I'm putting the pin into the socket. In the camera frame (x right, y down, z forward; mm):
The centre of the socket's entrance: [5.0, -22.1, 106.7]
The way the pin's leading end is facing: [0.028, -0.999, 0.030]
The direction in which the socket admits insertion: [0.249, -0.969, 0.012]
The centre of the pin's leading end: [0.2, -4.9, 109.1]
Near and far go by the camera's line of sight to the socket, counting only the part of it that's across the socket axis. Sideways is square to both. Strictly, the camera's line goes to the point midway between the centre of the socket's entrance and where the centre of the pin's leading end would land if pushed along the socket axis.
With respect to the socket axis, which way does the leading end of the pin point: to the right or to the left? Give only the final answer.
Left
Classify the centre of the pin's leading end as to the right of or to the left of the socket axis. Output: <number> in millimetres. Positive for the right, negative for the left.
-0.4
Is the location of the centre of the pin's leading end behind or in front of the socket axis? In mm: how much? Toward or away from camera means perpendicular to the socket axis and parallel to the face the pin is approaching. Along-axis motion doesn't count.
2.6 mm behind
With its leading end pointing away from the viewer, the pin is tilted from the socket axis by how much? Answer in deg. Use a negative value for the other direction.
1
